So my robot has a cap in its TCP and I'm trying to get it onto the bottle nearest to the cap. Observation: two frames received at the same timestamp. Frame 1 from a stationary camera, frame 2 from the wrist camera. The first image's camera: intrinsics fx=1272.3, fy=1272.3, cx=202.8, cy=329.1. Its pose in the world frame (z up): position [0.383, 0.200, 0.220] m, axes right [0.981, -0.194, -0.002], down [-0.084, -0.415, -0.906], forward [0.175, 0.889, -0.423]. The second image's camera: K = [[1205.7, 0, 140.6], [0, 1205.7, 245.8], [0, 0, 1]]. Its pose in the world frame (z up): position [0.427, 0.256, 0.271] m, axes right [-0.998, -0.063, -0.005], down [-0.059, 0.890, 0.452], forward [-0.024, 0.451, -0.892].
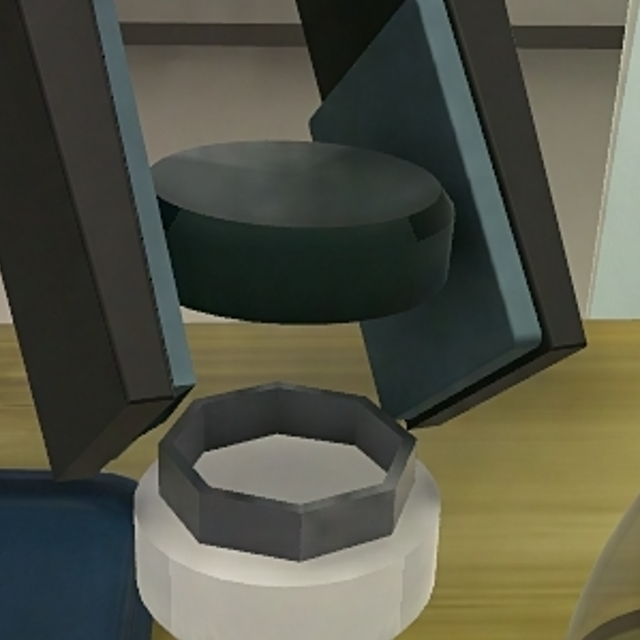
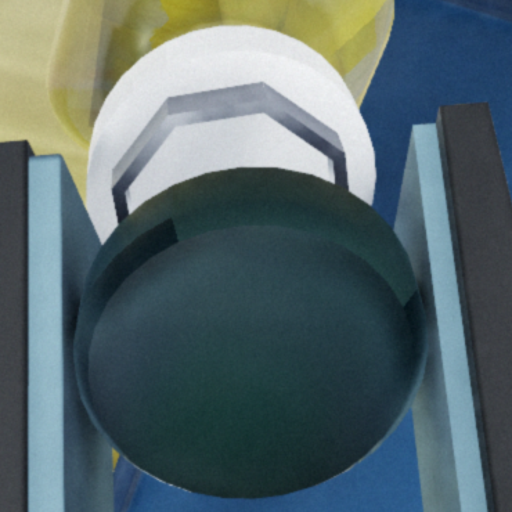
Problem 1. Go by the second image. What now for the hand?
Swing the cap's back end 3° to the right, pivoting on its leading end. Move the cap 2 mm toward the viewer. Then slide it straight on.
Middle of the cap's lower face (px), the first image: (285, 266)
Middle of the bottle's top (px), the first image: (287, 441)
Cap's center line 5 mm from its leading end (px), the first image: (290, 218)
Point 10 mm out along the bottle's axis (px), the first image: (290, 355)
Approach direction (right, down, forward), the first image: [0.00, 0.91, 0.42]
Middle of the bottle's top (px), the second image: (234, 215)
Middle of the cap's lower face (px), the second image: (247, 319)
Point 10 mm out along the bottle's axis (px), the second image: (240, 257)
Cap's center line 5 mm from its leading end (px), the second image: (247, 346)
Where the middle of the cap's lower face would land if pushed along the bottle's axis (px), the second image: (234, 231)
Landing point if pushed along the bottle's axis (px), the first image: (281, 432)
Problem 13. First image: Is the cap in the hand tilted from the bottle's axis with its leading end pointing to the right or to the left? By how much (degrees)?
Left, 3°
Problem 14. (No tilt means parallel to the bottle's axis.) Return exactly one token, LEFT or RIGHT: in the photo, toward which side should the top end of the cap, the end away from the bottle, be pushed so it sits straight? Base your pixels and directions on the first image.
LEFT
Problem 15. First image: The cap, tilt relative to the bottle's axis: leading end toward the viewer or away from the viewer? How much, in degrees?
Toward, 1°
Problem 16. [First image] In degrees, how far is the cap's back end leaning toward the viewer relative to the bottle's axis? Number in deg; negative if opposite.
-1
